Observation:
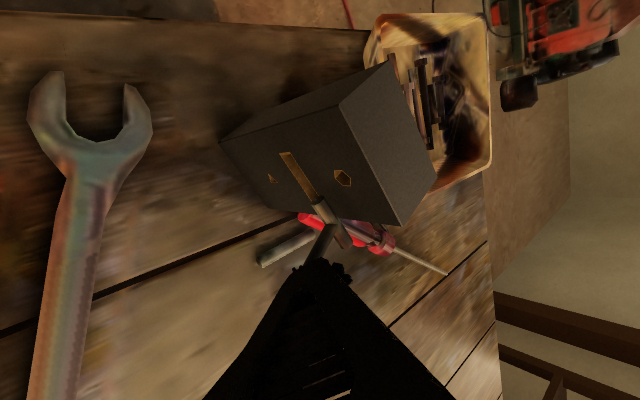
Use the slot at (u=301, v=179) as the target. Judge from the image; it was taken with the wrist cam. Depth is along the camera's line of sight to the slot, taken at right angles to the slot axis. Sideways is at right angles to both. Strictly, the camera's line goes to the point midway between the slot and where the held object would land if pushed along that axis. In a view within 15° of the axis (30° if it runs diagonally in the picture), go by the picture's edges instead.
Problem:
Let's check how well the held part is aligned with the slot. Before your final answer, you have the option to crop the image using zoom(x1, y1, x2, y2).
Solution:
zoom(220, 60, 480, 320)
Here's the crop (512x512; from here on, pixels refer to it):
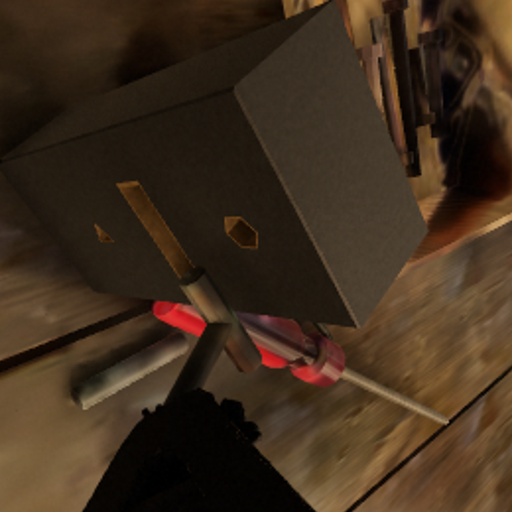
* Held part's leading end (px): [228, 311]
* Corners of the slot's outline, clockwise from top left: [119, 188], [139, 185], [201, 279], [180, 277]
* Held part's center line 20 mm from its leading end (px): [193, 377]
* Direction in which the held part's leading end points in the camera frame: [0.40, -0.65, 0.65]
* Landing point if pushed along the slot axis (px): [250, 284]

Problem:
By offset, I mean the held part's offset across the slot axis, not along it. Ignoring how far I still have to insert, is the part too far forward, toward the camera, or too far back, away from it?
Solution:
It's too far forward.

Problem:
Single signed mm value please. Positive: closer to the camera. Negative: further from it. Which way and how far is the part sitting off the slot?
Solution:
13.2

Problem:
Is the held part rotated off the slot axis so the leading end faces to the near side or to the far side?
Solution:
Far side

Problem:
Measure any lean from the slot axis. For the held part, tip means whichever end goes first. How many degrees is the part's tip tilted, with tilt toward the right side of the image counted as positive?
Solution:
-8°
